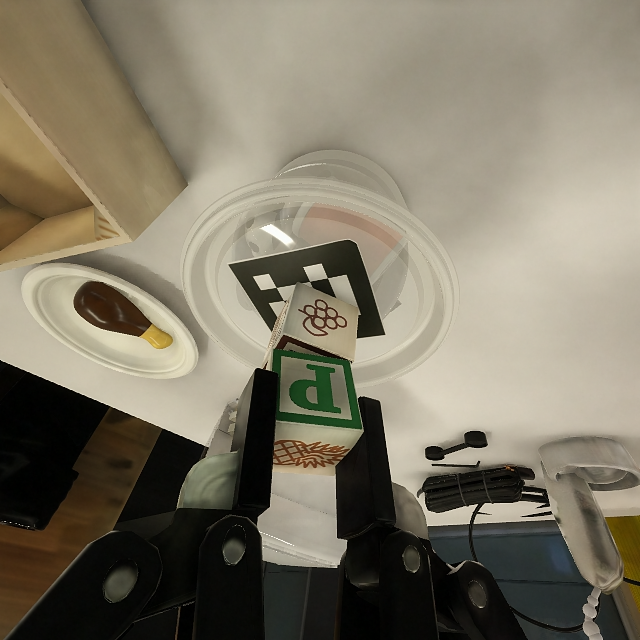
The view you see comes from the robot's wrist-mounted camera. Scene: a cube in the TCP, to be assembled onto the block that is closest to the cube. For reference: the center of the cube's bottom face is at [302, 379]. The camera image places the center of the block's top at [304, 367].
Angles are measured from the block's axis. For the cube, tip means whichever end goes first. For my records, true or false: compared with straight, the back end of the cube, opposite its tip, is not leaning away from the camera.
True
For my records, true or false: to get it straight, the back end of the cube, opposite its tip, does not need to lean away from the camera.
False
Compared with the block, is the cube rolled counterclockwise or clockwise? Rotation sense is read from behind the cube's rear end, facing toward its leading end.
Counterclockwise
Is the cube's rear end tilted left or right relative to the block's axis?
Right
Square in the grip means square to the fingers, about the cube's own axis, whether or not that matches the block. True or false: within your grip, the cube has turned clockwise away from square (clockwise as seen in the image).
False
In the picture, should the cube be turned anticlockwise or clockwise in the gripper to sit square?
clockwise
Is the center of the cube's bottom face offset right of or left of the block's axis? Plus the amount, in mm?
Right, 0.1 mm
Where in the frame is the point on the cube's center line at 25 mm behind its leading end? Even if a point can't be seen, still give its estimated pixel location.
[304, 439]
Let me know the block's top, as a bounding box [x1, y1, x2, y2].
[258, 332, 355, 394]
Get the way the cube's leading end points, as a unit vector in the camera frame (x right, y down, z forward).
[-0.07, -0.63, 0.77]
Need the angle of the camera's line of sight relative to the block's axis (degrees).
56 deg
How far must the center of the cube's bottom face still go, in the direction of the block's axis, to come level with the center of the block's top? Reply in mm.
5.6 mm
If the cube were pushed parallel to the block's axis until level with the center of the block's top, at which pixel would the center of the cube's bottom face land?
[304, 367]
